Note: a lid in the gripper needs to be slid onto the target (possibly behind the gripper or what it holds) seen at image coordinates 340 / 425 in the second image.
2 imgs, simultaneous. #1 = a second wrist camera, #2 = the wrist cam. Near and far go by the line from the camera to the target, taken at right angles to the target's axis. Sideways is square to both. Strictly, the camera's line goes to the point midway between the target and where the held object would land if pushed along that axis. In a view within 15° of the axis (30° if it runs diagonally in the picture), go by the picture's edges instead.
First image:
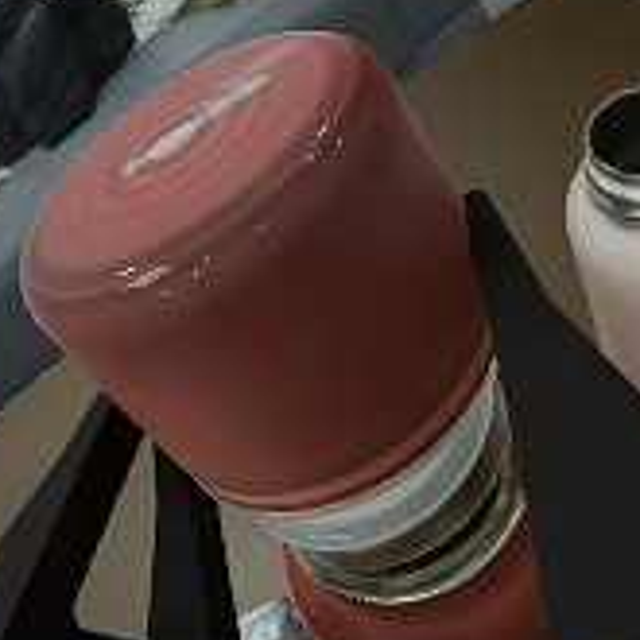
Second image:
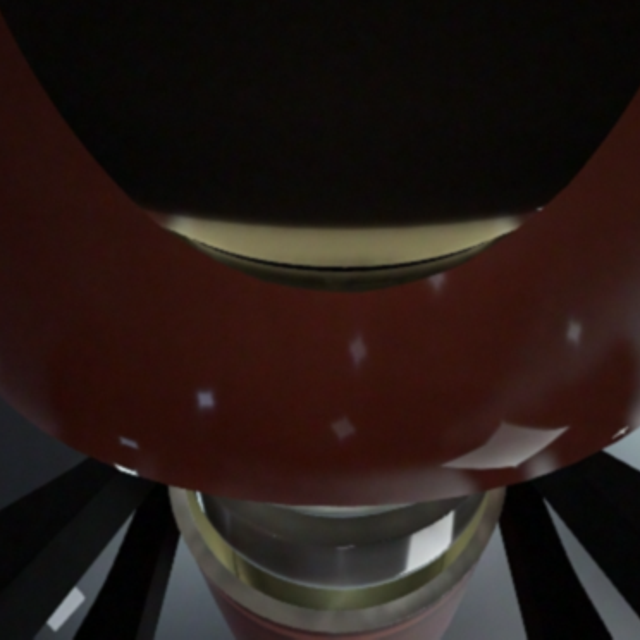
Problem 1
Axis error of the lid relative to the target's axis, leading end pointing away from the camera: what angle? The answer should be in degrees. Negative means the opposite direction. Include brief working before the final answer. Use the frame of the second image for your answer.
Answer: Leading end at (338, 425)
10 mm back along its center line: (338, 452)
If it were straight, that would be at (337, 456)
The difference has a component of 3.4 px away from the camera
At about 4.47 px/mm, that's 3.4 / 4.47 = 0.8 mm
Its tail end leans asin(0.8 / 10) = 5° that way, so its leading end points toward the camera
Answer: -5
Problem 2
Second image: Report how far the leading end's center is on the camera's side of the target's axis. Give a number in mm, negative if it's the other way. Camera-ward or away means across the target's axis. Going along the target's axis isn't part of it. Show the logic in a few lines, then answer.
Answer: The second image: leading end at (338, 425), target at (340, 425)
The first image: leading end at (331, 356), target at (350, 411)
Let g be the gap along the axis, d the offset away from the second image's camera, and s the offset to the right in the second image
s ≈ -0.4 mm
In the second image it looks 0.0 mm out along the axis: 0.59 g - 0.81 d = 0.0
In the first image it looks 9.5 mm out along the axis: 0.64 g + 0.66 d + 0.38 s = 9.5
Solving: g = 8.6 mm, d = 6.3 mm
Answer: -6.3
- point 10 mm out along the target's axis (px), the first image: (326, 381)
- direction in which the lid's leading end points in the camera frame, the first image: [0.51, 0.64, 0.58]
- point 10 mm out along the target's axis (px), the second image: (339, 459)
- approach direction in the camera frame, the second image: [0.02, -0.85, -0.52]
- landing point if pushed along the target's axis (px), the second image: (338, 395)
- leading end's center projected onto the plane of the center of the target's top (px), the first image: (350, 382)
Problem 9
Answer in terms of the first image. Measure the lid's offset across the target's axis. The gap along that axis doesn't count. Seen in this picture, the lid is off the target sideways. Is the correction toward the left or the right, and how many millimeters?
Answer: Toward the left, 3.4 mm
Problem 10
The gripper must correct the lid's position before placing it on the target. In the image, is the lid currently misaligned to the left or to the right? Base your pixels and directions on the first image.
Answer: To the right
